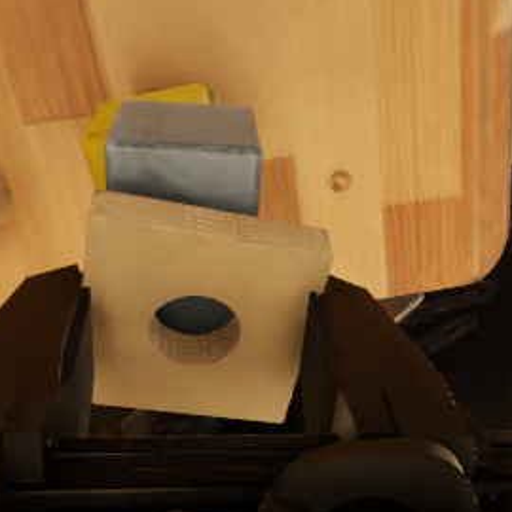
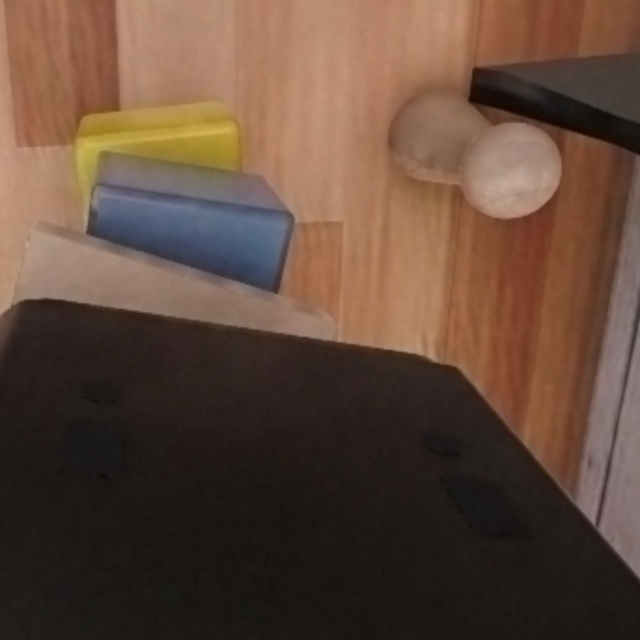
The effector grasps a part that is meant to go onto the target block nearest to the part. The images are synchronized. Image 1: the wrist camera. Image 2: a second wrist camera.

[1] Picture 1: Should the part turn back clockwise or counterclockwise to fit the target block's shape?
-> counterclockwise
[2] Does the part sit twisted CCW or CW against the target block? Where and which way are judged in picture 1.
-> It sits twisted 7° CW.
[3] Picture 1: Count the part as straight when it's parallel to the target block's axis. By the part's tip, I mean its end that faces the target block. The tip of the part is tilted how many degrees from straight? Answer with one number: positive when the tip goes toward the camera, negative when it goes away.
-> +7°
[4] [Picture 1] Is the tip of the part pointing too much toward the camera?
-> Yes
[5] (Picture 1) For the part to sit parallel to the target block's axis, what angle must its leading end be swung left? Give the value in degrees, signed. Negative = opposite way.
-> 0
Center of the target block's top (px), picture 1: (182, 287)
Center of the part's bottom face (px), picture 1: (197, 301)
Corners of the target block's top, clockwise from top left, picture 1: (102, 140), (265, 148), (246, 405), (110, 405)
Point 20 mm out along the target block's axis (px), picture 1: (179, 343)
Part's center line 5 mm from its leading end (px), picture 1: (197, 317)
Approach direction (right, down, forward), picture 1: [-0.10, -0.46, 0.88]
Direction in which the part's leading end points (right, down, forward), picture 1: [-0.10, -0.56, 0.82]
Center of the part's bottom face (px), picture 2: (140, 405)
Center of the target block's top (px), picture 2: (160, 392)
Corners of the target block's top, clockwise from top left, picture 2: (91, 182), (300, 215), (216, 565), (40, 543)
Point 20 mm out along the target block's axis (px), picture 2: (166, 457)
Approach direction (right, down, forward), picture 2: [-0.01, -0.38, 0.93]
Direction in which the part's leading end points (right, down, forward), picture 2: [-0.03, -0.26, 0.96]
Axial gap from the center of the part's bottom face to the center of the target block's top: 5.4 mm
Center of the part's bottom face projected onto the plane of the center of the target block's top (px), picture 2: (140, 389)
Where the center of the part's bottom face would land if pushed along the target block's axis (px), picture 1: (197, 287)
